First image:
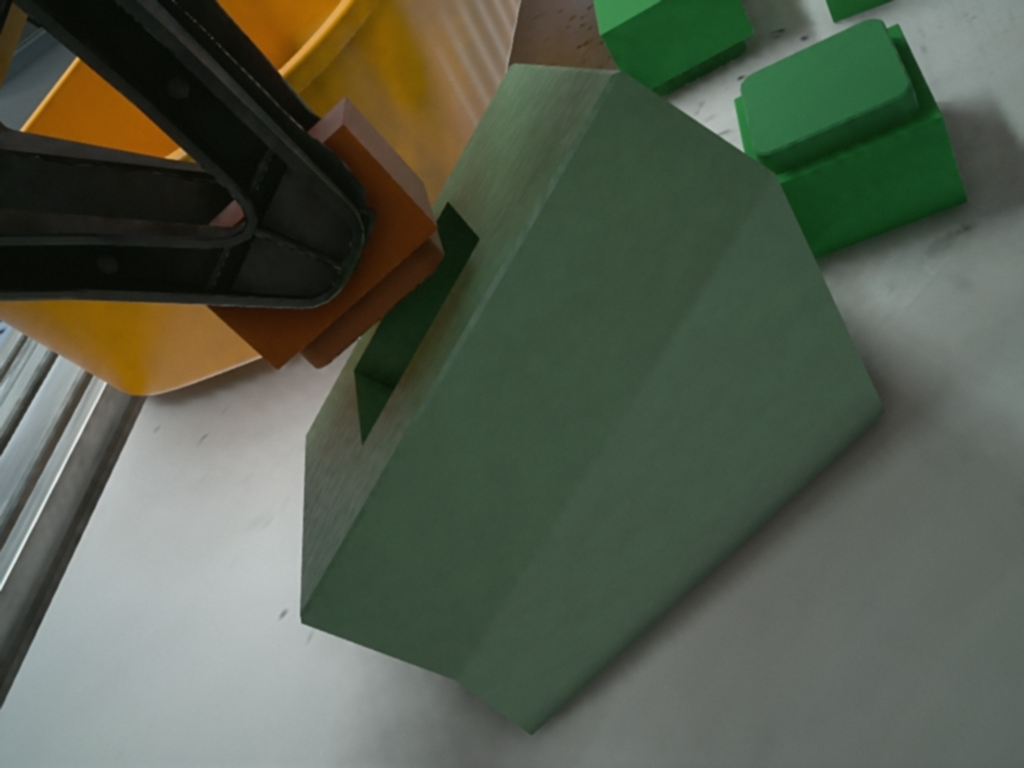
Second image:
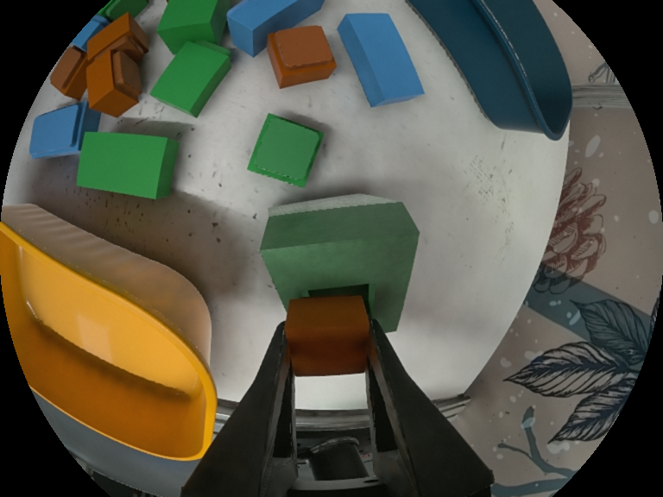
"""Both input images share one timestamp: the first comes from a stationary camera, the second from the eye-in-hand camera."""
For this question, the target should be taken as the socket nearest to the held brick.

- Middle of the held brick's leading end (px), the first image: x=379, y=292
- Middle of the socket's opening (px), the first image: x=408, y=313
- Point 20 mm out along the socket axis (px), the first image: x=290, y=252
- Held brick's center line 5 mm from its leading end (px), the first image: x=357, y=270
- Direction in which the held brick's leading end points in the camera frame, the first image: [0.63, 0.66, 0.40]
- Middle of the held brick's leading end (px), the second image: x=326, y=317
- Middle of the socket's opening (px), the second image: x=340, y=308
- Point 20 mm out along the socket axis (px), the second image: x=343, y=344
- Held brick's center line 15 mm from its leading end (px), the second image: x=327, y=338
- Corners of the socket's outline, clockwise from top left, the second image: x=300, y=290, x=375, y=282, x=372, y=320, x=312, y=327
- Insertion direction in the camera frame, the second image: [-0.06, -0.66, 0.75]
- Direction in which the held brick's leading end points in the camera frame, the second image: [-0.05, -0.39, 0.92]
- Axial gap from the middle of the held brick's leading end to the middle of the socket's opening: 4.4 mm
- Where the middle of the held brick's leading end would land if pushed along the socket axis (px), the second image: x=326, y=309
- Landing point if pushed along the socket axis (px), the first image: x=403, y=304

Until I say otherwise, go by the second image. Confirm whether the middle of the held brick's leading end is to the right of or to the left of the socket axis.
Left

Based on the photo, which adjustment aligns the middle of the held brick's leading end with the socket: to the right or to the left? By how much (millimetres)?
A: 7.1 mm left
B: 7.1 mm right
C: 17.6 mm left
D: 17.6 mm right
B

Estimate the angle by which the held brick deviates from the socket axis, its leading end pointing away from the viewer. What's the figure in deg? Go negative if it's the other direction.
19

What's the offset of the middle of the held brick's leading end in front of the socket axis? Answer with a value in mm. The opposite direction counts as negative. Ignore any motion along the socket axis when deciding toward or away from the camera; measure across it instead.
-0.9

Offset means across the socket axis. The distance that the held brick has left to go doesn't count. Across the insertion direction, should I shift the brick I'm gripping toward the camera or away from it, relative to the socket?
I should shift it toward the camera.

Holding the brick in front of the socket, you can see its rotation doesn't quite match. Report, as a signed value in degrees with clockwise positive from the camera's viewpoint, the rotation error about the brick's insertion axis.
+5 degrees

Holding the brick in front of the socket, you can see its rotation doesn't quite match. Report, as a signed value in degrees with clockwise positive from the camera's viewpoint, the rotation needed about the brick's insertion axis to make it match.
-5 degrees

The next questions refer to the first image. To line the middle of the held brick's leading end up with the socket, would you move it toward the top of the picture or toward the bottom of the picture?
Down
